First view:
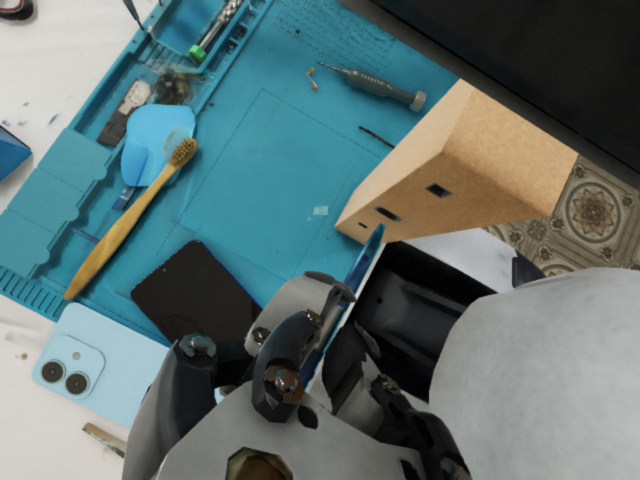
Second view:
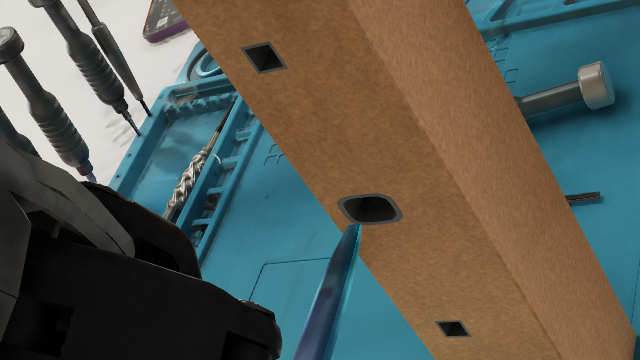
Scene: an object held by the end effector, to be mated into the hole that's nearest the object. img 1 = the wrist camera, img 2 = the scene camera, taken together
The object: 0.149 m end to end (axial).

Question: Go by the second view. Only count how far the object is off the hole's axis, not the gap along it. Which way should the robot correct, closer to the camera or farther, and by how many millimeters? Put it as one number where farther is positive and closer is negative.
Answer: +2.0 mm
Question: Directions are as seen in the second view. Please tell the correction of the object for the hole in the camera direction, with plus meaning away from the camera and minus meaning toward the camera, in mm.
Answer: +2.0 mm
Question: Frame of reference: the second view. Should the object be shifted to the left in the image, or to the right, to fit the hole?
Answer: It should be shifted to the right.
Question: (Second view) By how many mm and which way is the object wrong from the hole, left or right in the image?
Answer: 2.0 mm left
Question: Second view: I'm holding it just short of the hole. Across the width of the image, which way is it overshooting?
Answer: To the left.
